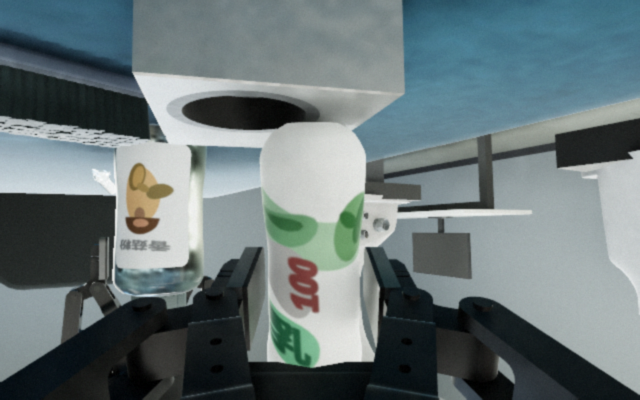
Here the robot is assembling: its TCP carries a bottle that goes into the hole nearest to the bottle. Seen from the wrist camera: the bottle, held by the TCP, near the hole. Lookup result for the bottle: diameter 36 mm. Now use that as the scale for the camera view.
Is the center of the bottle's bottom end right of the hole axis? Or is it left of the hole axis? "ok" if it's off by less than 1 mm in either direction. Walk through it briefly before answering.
Leading end at [312, 123], hole at [245, 115]
Gap along the axis ≈ 2.8 mm
Pushed straight in, it lands at [312, 115]
Its miss has a component of 66.9 px right
Scale that way ≈ 3.0 px/mm
Offset = 66.9 / 3.0 = 22.3 mm
=> right
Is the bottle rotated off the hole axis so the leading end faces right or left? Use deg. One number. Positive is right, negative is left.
-1
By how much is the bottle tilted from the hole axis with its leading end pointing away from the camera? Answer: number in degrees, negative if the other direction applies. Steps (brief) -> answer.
If it were straight, the bottle would be seen about 75° from end-on
It's seen about 93° from end-on
Its back end leans 93 - 75 = 18° away from the camera, so its leading end points towards the camera
=> -18
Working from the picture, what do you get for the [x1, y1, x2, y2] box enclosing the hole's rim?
[181, 95, 306, 130]
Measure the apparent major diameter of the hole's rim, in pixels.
124 px
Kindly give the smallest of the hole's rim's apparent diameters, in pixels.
34 px
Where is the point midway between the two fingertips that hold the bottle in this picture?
[314, 275]
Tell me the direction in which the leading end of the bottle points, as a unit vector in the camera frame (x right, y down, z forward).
[0.00, -0.97, -0.23]
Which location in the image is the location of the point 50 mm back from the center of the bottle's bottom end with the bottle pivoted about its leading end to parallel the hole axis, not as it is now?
[314, 274]
